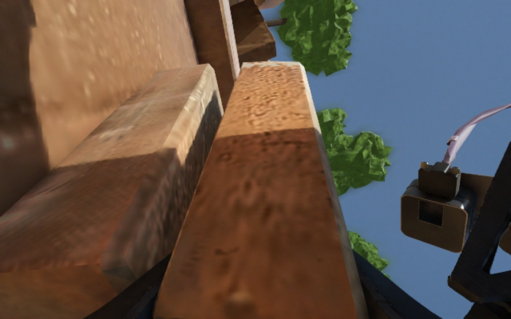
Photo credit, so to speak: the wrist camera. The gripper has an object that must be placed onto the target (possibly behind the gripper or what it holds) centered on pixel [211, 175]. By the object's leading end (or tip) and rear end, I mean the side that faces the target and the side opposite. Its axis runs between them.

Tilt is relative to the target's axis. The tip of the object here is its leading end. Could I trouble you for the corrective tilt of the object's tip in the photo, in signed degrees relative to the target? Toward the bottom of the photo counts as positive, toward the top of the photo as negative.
+7°
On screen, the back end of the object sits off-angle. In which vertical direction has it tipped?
Down
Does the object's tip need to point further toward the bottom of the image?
Yes
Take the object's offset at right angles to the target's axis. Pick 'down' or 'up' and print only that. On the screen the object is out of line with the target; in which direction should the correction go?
up
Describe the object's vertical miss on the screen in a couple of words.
Too far down
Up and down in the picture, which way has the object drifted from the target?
Down
